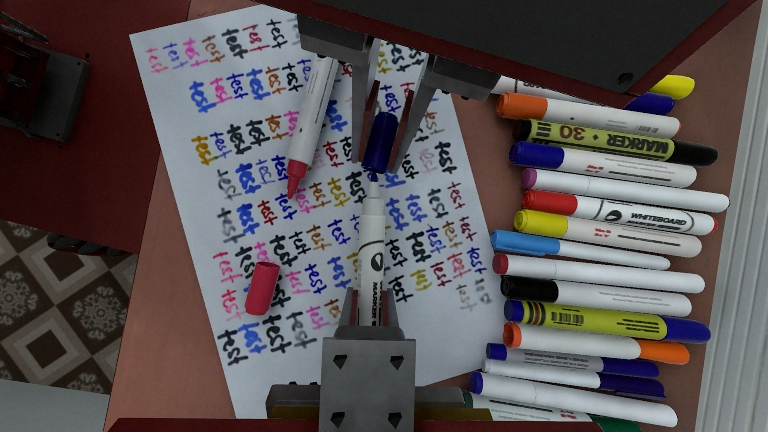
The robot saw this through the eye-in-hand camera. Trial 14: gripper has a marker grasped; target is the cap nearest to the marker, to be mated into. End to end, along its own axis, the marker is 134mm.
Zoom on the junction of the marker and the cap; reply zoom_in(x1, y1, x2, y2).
zoom_in(320, 120, 420, 220)
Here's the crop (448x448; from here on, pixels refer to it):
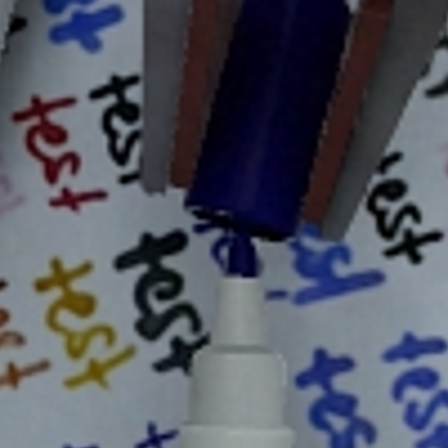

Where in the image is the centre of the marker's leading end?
(243, 228)

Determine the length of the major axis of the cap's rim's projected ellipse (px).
99

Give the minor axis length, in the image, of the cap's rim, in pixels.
15

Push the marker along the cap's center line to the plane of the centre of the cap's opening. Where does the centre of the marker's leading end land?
(243, 226)

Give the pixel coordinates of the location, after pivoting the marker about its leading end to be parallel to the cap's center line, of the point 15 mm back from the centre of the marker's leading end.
(214, 335)

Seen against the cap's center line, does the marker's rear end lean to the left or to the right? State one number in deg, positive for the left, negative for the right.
-13

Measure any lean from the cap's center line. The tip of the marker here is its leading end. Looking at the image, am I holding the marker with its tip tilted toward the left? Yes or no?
Yes

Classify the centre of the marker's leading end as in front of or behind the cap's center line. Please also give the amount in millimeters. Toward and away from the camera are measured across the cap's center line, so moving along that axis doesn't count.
Can't tell exactly from this view: somewhere between 11 mm in front and 6 mm behind. I'd look again from closer, or from another side.

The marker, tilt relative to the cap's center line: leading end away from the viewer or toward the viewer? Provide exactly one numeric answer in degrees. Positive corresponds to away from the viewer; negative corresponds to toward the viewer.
-2
